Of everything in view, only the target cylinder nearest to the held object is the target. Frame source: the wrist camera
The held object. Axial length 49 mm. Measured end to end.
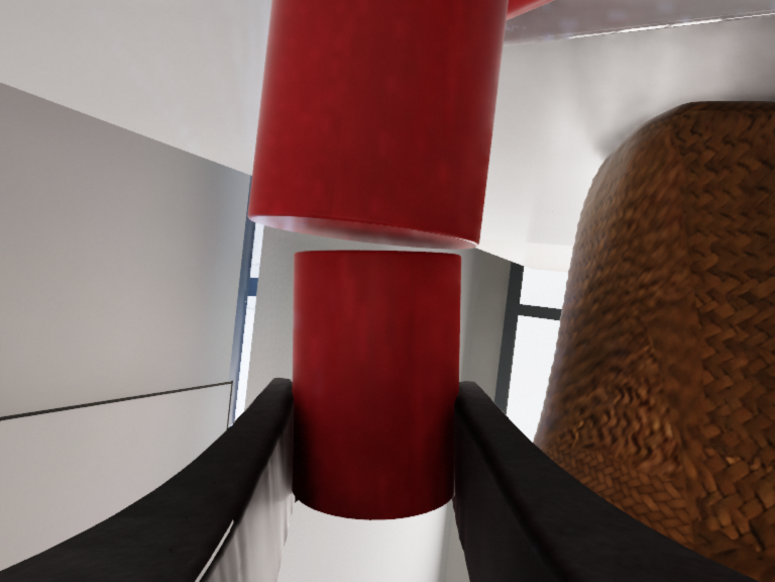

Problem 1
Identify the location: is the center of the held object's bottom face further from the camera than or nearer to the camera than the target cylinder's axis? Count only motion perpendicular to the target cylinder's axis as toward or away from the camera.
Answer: further
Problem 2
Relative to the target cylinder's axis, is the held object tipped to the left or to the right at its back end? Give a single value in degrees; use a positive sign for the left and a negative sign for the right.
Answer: -6
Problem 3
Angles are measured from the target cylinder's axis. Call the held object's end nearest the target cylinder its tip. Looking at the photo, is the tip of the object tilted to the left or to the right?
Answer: To the left.
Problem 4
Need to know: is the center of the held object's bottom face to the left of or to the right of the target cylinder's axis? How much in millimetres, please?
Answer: 3 mm right
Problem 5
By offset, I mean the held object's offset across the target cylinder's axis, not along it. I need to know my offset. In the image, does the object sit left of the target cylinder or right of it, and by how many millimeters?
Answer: Right of it, 3 mm
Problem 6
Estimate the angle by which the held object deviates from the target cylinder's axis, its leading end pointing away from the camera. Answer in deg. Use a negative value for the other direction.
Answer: 0
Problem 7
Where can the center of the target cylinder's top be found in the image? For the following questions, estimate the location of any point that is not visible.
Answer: [364, 234]
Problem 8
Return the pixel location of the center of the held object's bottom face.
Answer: [377, 254]
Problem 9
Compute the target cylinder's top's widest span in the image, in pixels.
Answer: 233
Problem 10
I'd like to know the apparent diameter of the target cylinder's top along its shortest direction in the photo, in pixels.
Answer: 19
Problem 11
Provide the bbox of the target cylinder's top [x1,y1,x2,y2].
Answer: [246, 215, 478, 249]
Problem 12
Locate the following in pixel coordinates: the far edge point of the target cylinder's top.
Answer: [364, 242]
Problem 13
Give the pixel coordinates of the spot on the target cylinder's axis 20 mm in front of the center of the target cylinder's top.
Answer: [352, 335]
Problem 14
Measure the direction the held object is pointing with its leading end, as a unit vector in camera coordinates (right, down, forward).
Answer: [0.02, -1.00, -0.03]
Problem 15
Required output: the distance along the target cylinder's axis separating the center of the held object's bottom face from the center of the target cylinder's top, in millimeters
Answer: 3
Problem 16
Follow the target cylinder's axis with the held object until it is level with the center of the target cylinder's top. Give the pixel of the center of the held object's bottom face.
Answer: [379, 239]
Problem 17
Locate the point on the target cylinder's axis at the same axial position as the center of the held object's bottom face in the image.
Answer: [362, 250]
